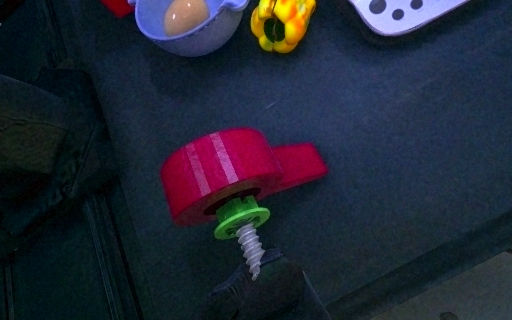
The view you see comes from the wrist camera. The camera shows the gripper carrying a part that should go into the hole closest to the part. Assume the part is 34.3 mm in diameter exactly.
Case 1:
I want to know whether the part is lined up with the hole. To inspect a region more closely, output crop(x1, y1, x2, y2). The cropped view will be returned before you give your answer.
crop(160, 150, 300, 290)
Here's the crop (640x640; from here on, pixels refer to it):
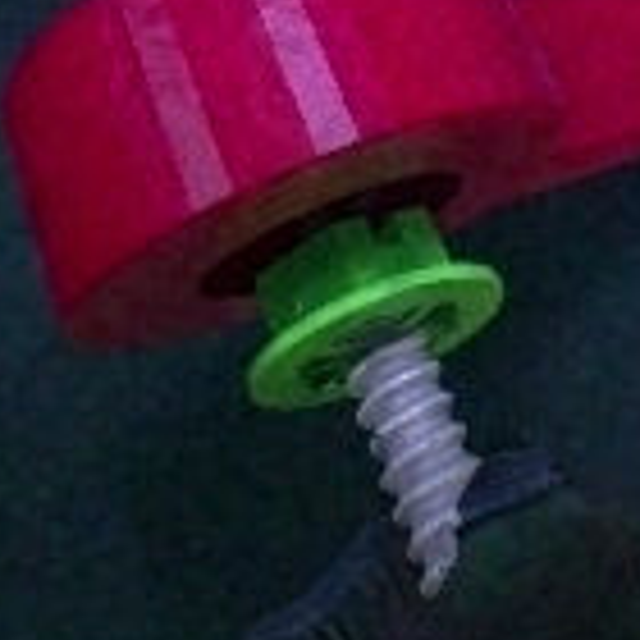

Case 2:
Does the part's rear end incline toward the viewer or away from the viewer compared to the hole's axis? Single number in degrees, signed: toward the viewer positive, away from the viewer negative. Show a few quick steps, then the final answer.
If it were straight, the part would be seen about 79° from end-on
It's seen about 68° from end-on
Its rear end leans 79 - 68 = 11° toward the viewer, so its leading end points away from the viewer
Final answer: 11

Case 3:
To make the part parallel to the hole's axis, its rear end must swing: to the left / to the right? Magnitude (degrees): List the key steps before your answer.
Leading end at (347, 258)
30 mm back along its center line: (434, 480)
If it were straight, that would be at (438, 482)
The difference has a component of 3.1 px to the left
At about 8.39 px/mm, that's 3.1 / 8.39 = 0.4 mm
Its rear end leans asin(0.4 / 30) = 1° that way, so its leading end points to the right
Final answer: 1° right
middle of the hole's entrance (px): (335, 238)
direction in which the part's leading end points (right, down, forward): [-0.39, -0.77, 0.50]
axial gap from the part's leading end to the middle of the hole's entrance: 2.9 mm
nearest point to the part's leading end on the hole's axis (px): (343, 257)
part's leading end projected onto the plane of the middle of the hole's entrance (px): (339, 238)
